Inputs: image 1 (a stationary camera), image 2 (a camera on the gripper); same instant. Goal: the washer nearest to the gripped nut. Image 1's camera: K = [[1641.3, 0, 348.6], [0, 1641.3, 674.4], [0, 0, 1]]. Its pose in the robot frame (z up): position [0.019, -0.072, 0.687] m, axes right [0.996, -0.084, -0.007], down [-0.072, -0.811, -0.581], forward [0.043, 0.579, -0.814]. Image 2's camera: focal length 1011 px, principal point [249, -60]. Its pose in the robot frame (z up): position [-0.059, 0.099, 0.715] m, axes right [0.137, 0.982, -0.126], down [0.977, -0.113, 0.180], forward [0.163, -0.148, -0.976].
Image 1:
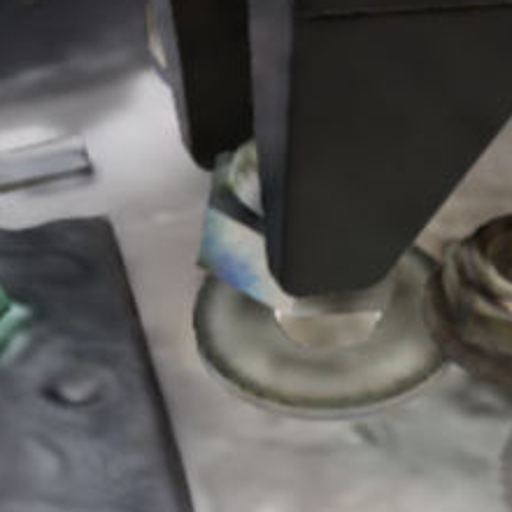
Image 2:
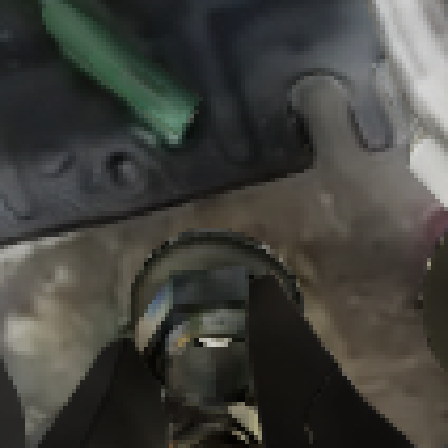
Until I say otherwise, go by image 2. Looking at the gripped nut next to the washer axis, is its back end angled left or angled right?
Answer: right

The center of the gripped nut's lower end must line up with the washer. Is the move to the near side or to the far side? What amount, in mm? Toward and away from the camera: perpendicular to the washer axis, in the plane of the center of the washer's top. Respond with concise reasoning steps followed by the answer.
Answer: Image 2: leading end at [211, 318], washer at [215, 316]
Image 1: leading end at [294, 261], washer at [327, 310]
Let g be the gap along the axis, d the offset away from image 2's camera, and s the offset to the right in image 2
s ≈ -0.6 mm
In image 2 it looks 0.5 mm out along the axis: 0.53 g + 0.85 d = 0.5
In image 1 it looks 5.1 mm out along the axis: 0.74 g - 0.23 d + 0.63 s = 5.1
Solving: g = 6.4 mm, d = -3.4 mm
Final answer: far side, 3.4 mm

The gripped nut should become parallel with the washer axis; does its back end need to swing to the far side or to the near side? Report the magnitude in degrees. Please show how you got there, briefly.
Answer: Leading end at [211, 318]
10 mm back along its center line: [215, 369]
If it were straight, that would be at [200, 355]
The difference has a component of 11.0 px to the far side
At about 6.04 px/mm, that's 11.0 / 6.04 = 1.8 mm
Its back end leans asin(1.8 / 10) = 10° that way, so its leading end points to the near side
Final answer: near side, 10°

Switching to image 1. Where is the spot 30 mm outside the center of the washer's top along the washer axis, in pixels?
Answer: [322, 64]

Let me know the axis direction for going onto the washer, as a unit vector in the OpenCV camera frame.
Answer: [0.01, 0.58, 0.81]

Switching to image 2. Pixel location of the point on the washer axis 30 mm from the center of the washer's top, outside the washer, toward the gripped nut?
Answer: [180, 437]

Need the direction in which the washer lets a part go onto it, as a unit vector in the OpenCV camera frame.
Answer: [0.13, -0.18, 0.98]

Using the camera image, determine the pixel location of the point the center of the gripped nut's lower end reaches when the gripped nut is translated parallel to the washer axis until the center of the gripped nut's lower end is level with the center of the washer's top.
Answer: [217, 297]

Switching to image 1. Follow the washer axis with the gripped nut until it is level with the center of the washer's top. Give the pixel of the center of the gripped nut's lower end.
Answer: [296, 307]

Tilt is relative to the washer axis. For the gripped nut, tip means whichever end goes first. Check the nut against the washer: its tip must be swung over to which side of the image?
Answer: Right

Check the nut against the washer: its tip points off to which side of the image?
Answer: Left
